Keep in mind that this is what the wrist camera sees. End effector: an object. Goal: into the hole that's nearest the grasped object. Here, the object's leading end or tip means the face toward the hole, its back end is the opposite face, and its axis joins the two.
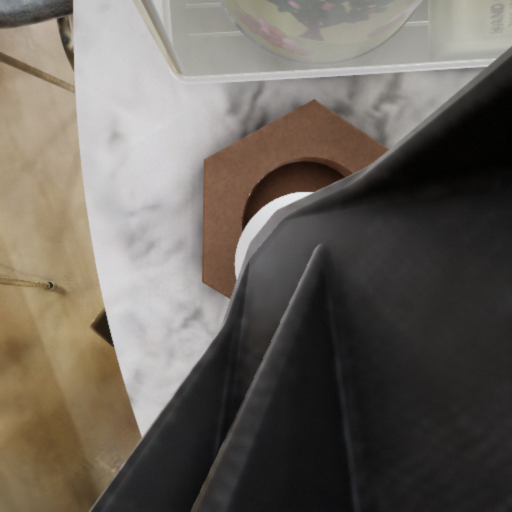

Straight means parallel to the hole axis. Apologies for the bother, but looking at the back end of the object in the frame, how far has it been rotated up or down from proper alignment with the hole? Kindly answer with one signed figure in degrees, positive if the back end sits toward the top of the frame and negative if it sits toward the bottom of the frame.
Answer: -7°
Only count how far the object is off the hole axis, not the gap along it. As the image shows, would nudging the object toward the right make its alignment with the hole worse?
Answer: No
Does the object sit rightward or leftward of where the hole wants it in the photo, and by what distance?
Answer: Leftward, 6 mm
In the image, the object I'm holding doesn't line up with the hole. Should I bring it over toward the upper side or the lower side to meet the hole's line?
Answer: upper
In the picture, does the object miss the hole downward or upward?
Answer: It misses downward in the picture.
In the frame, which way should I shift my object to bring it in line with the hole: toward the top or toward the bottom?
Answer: top
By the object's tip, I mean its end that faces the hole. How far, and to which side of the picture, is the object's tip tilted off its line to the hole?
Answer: 12° to the left
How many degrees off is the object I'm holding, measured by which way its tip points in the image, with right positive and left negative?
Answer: -12°
